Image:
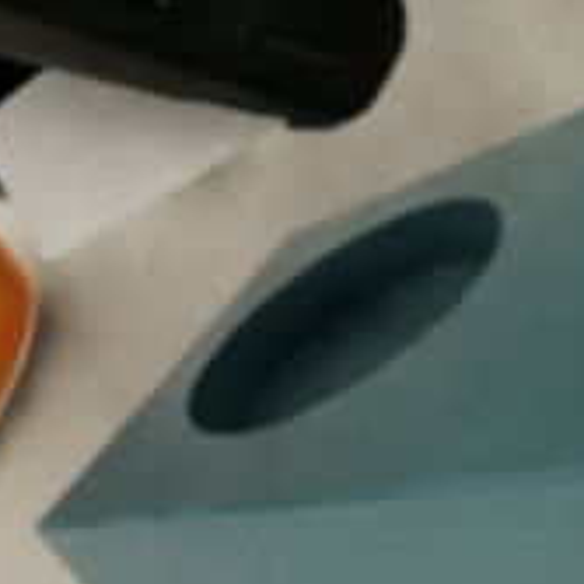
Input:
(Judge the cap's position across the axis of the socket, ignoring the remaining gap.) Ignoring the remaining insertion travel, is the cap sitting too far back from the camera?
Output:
No.
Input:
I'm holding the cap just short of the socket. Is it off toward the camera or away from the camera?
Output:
It's off toward the camera.
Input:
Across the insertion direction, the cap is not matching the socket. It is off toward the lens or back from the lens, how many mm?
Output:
Toward the lens, 2.3 mm.
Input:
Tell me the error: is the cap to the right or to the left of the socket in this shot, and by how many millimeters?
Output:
To the left, 3.1 millimeters
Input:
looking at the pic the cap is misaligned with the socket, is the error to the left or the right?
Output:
to the left
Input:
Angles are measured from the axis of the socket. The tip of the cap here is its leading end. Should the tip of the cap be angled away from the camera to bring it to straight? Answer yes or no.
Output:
yes
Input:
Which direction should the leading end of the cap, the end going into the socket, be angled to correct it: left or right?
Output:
right
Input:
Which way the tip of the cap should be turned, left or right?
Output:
It should be turned to the right.
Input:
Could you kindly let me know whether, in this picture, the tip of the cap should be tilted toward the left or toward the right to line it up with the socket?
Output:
The tip should be tilted toward the right.
